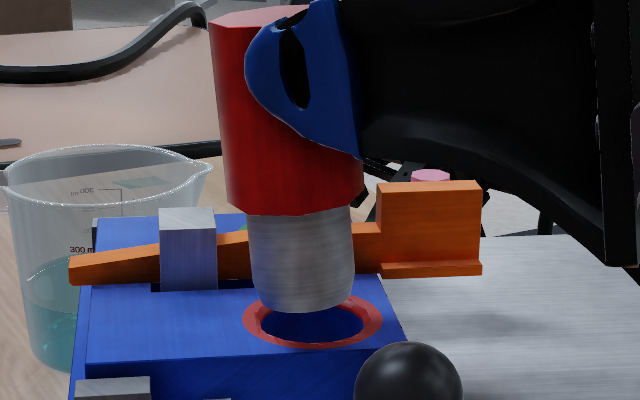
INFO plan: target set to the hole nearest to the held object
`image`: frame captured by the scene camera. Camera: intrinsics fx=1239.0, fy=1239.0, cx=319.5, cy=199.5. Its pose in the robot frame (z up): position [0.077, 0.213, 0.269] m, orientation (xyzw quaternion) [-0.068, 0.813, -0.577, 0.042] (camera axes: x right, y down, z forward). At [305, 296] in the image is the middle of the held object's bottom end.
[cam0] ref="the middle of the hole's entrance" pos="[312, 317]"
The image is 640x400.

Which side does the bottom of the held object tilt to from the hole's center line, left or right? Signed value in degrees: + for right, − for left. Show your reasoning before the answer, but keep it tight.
Bottom at [305, 296]
50 mm back along its center line: [285, 77]
If it were straight, that would be at [307, 79]
The difference has a component of 22.2 px left
At about 4.71 px/mm, that's 22.2 / 4.71 = 4.7 mm
Its top leans asin(4.7 / 50) = 5° that way, so its bottom points right
So: 5
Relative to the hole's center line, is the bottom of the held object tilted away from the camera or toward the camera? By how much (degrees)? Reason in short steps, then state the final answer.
If it were straight, the held object would be seen about 66° from end-on
It's seen about 69° from end-on
Its top leans 69 - 66 = 3° away from the camera, so its bottom points toward the camera
So: 3° toward
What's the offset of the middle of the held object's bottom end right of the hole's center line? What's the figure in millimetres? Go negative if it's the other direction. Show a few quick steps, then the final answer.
Bottom at [305, 296], hole at [312, 317]
Gap along the axis ≈ 9.7 mm
Pushed straight in, it lands at [305, 335]
Its miss has a component of 6.7 px left
Scale that way ≈ 4.32 px/mm
Offset = 6.7 / 4.32 = 1.6 mm
So: -1.6
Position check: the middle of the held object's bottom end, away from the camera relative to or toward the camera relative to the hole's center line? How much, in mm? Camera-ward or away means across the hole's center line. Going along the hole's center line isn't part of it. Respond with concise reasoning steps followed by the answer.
Bottom at [305, 296], hole at [312, 317]
Gap along the axis ≈ 9.7 mm
Pushed straight in, it lands at [305, 335]
Its miss has a component of 18.0 px toward the camera
Scale that way ≈ 1.85 px/mm
Offset = 18.0 / 1.85 = 9.7 mm
So: 9.7 mm toward
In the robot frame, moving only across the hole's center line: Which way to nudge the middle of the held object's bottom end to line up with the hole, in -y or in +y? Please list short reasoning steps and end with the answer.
Move right ≈ 1.5 mm, along [-0.99, -0.16, 0.00]
Move away from the camera ≈ 9.7 mm, along [0.16, -0.99, 0.00]
y: 1.5 × -0.16 + 9.7 × -0.99 = -9.8 mm
So: -y
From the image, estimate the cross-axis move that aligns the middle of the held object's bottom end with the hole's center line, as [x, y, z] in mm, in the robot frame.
[0.1, -9.9, 0.0]
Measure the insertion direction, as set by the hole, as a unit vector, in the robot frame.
[0.00, 0.00, -1.00]
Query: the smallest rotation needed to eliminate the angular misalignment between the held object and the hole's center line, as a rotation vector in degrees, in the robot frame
[-2, -6, 0]
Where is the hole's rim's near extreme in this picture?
[312, 342]
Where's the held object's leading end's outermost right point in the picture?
[352, 292]
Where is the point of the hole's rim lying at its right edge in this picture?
[367, 318]
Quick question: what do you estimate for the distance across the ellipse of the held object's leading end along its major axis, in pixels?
93
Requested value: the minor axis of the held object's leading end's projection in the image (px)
33
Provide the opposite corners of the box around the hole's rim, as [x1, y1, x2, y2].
[257, 295, 367, 341]
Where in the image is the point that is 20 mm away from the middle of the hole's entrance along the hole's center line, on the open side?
[313, 238]
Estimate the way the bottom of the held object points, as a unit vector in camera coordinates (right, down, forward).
[0.08, 0.96, 0.28]
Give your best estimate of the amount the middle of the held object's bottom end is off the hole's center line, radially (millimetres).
9.9
